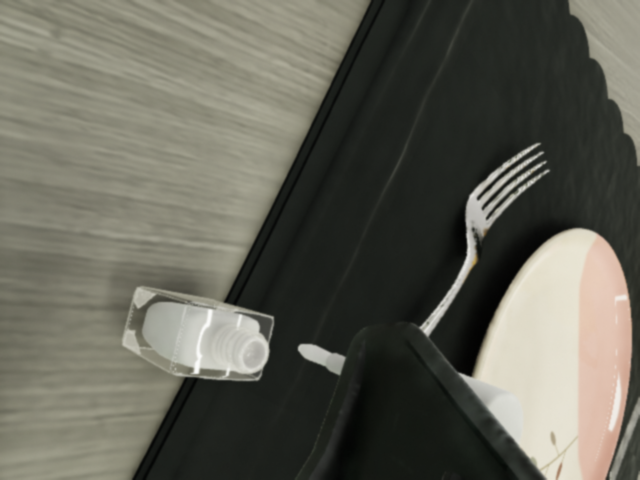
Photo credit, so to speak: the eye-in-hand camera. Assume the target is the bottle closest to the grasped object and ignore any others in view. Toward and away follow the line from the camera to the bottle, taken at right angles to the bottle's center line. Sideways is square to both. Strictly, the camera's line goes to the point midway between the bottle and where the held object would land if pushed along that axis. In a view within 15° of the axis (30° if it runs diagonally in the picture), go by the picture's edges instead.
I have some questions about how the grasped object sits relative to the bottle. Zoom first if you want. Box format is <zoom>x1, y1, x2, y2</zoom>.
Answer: <zoom>210, 240, 390, 420</zoom>
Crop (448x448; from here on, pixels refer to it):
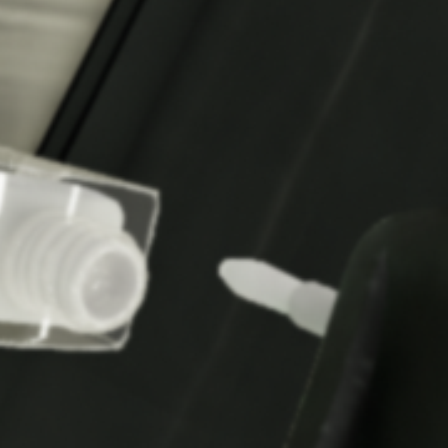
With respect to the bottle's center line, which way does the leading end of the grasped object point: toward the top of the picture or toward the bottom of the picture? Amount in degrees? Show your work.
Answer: Leading end at [228, 268]
10 mm back along its center line: [291, 297]
If it were straight, that would be at [297, 293]
The difference has a component of 5.9 px toward the bottom of the picture
At about 10.69 px/mm, that's 5.9 / 10.69 = 0.6 mm
Its rear end leans asin(0.6 / 10) = 3° that way, so its leading end points toward the top of the picture
Final answer: Up, 3 deg
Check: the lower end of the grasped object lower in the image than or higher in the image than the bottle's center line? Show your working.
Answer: Leading end at [228, 268], bottle at [111, 285]
Gap along the axis ≈ 15.8 mm
Pushed straight in, it lands at [131, 234]
Its miss has a component of 55.1 px toward the top of the picture
Scale that way ≈ 9.49 px/mm
Offset = 55.1 / 9.49 = 5.8 mm
Final answer: Higher
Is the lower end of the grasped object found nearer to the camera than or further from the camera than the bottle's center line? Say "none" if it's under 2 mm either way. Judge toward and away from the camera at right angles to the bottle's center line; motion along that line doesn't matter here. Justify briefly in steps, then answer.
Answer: Leading end at [228, 268], bottle at [111, 285]
Gap along the axis ≈ 15.8 mm
Pushed straight in, it lands at [131, 234]
Its miss has a component of 1.0 px further from the camera
Scale that way ≈ 7.09 px/mm
Offset = 1.0 / 7.09 = 0.1 mm
Final answer: none
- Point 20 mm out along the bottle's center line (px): [235, 335]
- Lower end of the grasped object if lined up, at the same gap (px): [207, 324]
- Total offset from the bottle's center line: 5.8 mm
